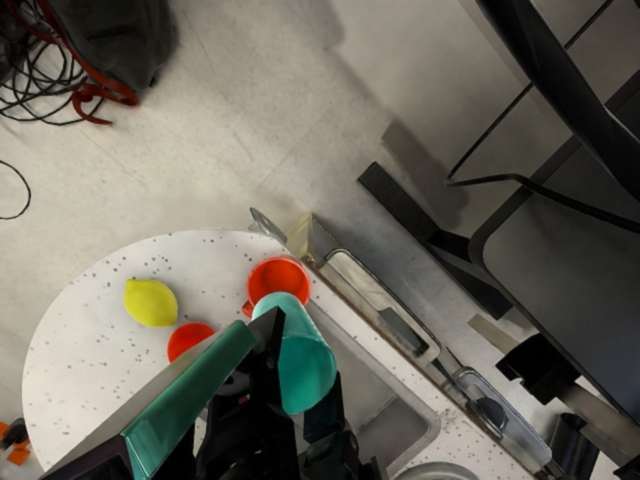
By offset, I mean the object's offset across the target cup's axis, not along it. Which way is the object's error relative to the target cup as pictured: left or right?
Right
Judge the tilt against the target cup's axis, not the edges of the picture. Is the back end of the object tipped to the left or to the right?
right
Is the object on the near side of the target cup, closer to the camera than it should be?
Yes
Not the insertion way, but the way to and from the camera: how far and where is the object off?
2 mm too close to the camera
